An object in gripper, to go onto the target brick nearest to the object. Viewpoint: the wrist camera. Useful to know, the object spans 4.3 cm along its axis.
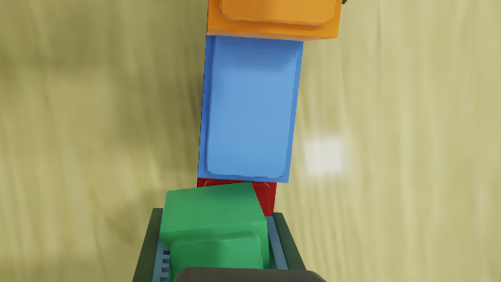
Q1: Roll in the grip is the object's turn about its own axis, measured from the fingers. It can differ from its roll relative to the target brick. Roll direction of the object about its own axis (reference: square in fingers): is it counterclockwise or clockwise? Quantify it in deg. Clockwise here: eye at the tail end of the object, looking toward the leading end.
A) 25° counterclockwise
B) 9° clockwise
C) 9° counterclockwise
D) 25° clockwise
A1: C

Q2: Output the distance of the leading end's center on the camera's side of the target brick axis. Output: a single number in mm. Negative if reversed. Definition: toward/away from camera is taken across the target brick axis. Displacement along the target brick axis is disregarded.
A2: -0.2

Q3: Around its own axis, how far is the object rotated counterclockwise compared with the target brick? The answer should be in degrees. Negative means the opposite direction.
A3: +10

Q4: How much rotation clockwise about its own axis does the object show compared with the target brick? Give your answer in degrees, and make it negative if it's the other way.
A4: -10

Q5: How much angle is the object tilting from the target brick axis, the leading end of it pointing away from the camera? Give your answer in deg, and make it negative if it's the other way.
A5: -2
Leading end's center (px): [213, 225]
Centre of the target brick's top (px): [235, 214]
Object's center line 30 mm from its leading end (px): [217, 261]
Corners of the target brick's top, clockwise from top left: [204, 180], [272, 184], [265, 248], [199, 243]
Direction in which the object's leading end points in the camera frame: [-0.03, -0.26, 0.97]
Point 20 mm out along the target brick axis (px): [239, 234]
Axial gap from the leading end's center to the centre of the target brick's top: 7.4 mm
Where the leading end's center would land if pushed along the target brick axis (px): [212, 218]
